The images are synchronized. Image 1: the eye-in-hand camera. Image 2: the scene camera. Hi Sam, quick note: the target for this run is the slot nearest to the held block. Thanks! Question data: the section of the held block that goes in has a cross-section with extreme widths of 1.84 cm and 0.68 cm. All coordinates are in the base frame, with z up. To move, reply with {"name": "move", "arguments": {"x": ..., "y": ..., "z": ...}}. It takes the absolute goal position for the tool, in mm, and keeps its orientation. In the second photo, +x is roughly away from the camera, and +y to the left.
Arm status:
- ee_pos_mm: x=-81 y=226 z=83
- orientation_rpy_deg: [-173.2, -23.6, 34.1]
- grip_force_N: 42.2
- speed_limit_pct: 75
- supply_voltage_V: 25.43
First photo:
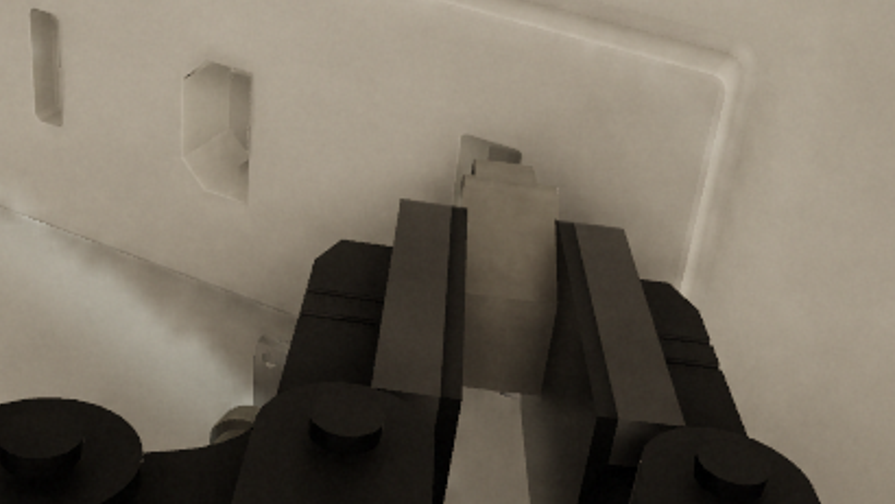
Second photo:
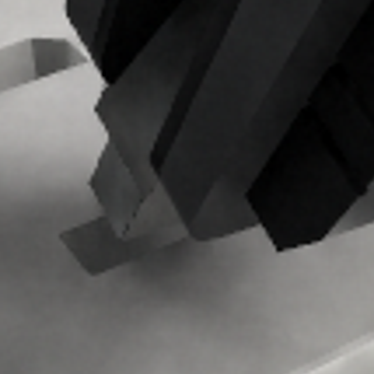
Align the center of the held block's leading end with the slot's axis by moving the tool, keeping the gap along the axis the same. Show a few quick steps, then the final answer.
Now at x=-81 y=226 z=83
Move by x=2 y=3 z=0
x: -81 + 2 = -79
y: 226 + 3 = 229
z: 83 + 0 = 83
So: {"name": "move", "arguments": {"x": -79, "y": 229, "z": 83}}
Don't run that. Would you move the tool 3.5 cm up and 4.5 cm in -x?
{"name": "move", "arguments": {"x": -126, "y": 226, "z": 118}}
